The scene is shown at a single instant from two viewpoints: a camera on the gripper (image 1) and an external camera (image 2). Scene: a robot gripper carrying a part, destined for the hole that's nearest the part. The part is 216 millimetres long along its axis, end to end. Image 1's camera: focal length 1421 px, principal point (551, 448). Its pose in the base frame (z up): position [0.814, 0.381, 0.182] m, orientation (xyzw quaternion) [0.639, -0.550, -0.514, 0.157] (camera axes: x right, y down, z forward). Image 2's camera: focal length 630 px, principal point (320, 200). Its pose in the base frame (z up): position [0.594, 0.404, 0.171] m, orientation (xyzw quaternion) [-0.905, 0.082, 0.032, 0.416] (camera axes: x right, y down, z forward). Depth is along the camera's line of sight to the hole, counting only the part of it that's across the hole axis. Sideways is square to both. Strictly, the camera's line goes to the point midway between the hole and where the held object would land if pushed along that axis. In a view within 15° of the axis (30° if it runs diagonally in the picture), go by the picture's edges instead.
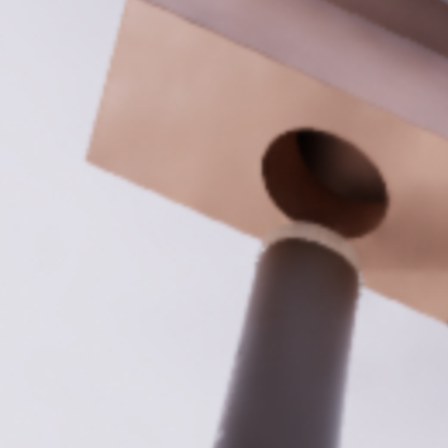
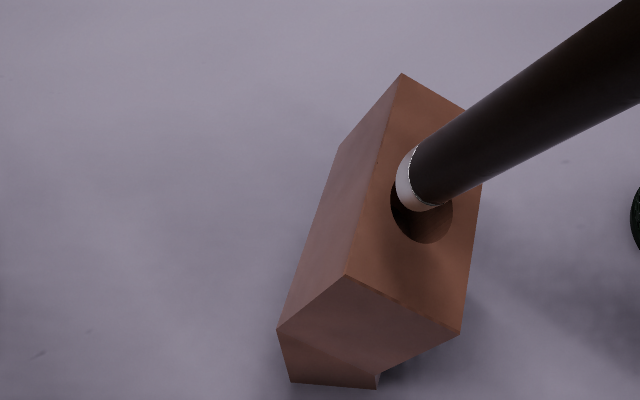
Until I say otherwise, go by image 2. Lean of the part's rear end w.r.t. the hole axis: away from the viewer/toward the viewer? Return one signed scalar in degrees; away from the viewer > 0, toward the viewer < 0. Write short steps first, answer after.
If it were straight, the part would be seen about 46° from end-on
It's seen about 35° from end-on
Its rear end leans 46 - 35 = 11° toward the viewer, so its leading end points away from the viewer
Final answer: -11
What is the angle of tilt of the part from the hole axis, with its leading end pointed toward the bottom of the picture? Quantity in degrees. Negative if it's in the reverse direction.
-6
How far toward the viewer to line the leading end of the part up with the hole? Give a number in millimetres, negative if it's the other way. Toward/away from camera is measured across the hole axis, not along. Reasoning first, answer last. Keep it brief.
Image 2: leading end at (417, 181), hole at (422, 204)
Image 1: leading end at (313, 254), hole at (324, 185)
Let g be the gap along the axis, d the offset away from image 2's camera, and s the offset downward in image 2
s ≈ -5.5 mm
In image 2 it looks 2.9 mm out along the axis: 0.7 g + 0.71 d + 0.02 s = 2.9
In image 1 it looks 6.8 mm across the axis (right is positive): -0.99 d + 0.13 s = 6.8
Solving: g = 12.0 mm, d = -7.6 mm
Final answer: -7.6
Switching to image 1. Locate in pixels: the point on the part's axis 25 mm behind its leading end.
(301, 318)
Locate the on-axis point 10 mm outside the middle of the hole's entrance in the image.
(309, 202)
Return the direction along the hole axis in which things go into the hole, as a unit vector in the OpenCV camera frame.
[0.14, -0.47, 0.87]
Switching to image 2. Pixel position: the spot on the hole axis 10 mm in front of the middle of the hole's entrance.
(442, 187)
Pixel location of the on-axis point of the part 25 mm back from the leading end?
(472, 147)
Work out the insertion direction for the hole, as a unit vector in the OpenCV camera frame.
[-0.42, 0.45, 0.79]
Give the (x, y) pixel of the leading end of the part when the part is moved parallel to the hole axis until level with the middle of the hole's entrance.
(393, 202)
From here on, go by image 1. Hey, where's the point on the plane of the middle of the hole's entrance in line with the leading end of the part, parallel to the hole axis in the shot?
(330, 232)
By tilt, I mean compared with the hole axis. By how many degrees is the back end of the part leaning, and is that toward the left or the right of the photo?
12°, toward the right.
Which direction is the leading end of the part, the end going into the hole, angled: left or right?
left
